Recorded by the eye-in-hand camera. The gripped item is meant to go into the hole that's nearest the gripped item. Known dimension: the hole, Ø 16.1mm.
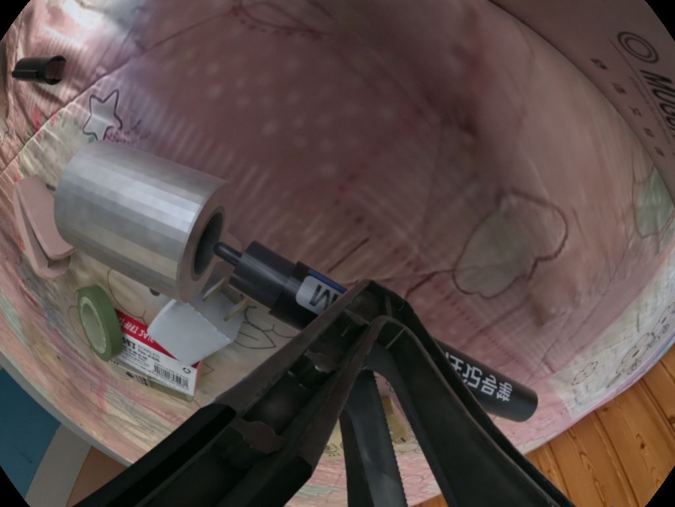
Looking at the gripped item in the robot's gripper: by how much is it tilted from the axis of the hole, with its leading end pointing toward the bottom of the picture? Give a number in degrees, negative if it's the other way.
-10
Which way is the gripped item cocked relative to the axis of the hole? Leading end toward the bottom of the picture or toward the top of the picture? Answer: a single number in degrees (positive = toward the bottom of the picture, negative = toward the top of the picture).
-10
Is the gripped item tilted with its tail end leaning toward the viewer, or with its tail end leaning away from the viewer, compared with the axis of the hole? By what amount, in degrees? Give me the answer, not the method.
1 degree toward
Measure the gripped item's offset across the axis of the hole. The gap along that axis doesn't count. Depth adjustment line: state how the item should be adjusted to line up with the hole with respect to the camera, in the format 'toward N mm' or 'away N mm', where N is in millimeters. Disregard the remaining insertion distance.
away 4.4 mm
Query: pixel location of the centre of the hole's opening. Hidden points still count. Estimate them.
(208, 243)
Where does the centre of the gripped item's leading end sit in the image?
(214, 245)
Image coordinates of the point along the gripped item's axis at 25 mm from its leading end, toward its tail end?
(310, 302)
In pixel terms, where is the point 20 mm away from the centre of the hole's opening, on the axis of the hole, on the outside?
(285, 273)
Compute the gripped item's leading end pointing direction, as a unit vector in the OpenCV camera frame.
[-0.85, -0.51, -0.13]
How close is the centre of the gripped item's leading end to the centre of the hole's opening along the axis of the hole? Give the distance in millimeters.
2.6 mm
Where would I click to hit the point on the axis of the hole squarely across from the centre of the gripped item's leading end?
(218, 247)
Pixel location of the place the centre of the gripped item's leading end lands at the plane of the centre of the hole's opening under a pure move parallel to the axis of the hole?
(204, 241)
